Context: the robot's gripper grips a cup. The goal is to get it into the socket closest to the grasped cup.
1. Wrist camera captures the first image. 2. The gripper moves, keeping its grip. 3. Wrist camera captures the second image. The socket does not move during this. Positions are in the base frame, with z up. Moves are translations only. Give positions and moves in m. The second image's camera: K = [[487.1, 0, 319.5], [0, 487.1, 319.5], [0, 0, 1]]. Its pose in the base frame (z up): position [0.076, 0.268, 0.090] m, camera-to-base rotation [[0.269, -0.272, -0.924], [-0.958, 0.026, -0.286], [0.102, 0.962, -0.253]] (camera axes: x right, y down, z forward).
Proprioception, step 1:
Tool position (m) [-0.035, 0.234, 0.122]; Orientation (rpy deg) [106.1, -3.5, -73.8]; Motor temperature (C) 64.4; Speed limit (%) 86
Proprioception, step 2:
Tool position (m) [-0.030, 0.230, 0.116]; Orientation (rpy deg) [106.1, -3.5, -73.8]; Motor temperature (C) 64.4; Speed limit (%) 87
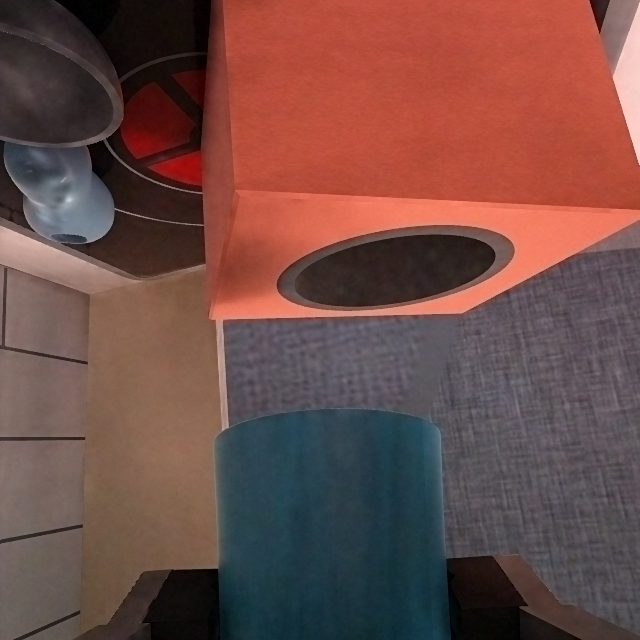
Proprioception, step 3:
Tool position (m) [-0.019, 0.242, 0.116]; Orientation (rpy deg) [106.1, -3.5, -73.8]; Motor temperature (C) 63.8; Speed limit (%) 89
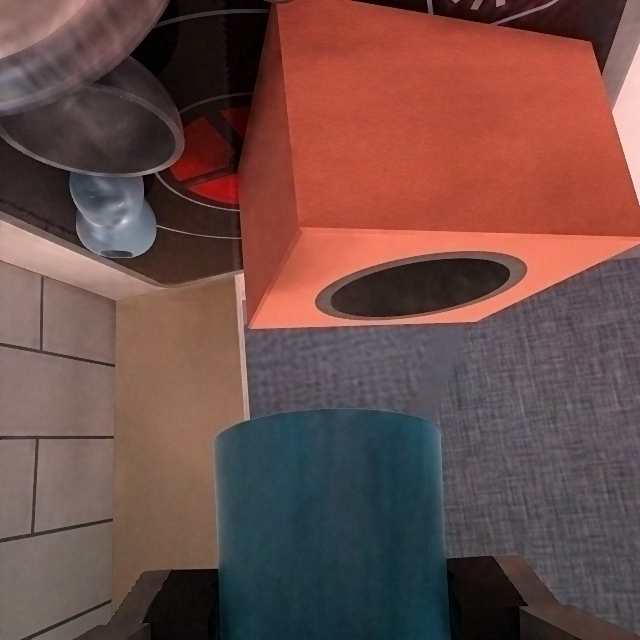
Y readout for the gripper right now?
0.242 m
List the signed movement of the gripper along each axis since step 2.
[0.011, 0.012, 0.000]
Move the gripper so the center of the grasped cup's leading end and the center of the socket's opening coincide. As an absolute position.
[-0.031, 0.211, 0.082]
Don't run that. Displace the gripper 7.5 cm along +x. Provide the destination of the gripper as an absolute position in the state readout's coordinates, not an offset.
[0.056, 0.242, 0.116]
